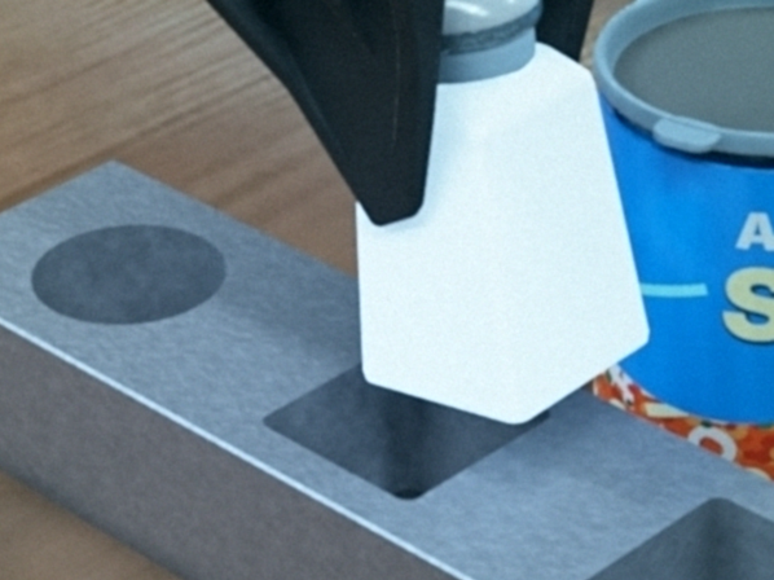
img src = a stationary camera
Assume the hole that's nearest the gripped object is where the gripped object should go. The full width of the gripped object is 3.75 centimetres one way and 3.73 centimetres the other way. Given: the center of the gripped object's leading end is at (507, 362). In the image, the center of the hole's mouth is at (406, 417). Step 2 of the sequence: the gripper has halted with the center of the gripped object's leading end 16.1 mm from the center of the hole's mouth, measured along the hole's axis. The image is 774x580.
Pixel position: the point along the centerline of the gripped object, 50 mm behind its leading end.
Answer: (472, 101)
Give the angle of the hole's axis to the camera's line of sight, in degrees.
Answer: 57°
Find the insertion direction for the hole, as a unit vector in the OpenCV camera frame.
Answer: [0.03, 0.85, 0.52]
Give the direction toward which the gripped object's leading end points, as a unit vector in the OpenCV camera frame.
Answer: [0.14, 0.90, 0.42]
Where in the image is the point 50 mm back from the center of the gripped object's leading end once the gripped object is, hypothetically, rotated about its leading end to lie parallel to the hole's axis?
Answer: (506, 112)
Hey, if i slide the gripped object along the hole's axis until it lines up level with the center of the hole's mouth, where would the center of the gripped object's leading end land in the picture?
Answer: (507, 438)
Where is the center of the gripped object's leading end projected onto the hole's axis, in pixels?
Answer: (404, 342)
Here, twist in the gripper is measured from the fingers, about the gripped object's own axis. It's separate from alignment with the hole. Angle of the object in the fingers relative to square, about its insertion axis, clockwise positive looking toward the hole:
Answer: -3°
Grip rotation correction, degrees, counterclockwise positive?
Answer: -3°
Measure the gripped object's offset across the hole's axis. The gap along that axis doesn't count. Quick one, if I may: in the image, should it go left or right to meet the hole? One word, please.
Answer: left
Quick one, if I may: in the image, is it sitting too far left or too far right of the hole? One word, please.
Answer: right
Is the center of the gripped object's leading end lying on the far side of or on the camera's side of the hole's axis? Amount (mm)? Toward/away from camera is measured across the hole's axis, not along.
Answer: Camera's side, 7.2 mm
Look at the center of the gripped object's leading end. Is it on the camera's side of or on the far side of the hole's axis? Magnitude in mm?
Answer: Camera's side, 7.2 mm
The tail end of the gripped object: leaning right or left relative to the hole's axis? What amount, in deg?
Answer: Left, 7°
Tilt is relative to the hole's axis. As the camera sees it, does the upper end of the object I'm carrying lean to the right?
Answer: No
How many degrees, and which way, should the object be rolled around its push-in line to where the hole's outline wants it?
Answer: 3° clockwise.
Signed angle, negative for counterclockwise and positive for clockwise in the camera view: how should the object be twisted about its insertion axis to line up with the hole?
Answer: 3°
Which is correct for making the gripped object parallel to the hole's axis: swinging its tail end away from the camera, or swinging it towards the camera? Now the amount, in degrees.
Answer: Towards, 6°
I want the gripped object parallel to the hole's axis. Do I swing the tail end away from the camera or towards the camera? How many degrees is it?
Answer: Towards, 6°
